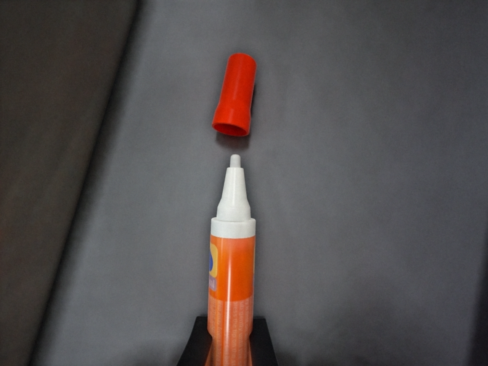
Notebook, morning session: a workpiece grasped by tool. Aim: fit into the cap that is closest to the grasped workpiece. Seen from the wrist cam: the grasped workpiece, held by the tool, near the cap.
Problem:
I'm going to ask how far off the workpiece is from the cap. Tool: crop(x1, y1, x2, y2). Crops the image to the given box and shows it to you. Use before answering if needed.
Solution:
crop(180, 90, 320, 230)
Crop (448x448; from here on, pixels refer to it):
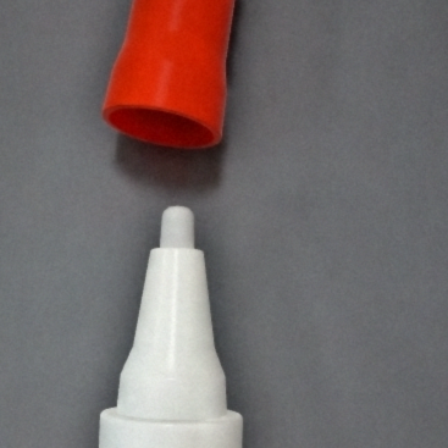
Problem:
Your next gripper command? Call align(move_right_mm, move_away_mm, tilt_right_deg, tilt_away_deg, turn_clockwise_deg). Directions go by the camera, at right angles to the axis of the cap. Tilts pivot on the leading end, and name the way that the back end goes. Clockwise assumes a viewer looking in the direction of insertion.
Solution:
align(-3.6, 2.8, -8, 1, 0)
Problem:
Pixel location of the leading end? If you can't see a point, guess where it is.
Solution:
[178, 207]
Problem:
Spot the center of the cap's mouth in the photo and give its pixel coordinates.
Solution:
[161, 128]
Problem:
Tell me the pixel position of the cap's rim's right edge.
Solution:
[214, 139]
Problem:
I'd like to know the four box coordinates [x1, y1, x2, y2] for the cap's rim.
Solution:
[108, 107, 214, 146]
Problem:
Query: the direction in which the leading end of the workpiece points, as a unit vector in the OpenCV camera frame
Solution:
[0.03, -1.00, 0.05]
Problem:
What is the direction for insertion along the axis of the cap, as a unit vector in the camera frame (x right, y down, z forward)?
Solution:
[0.17, -0.98, 0.06]
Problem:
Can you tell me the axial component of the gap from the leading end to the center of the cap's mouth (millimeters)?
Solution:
9.5
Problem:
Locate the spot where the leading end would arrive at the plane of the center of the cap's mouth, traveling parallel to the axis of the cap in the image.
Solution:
[192, 127]
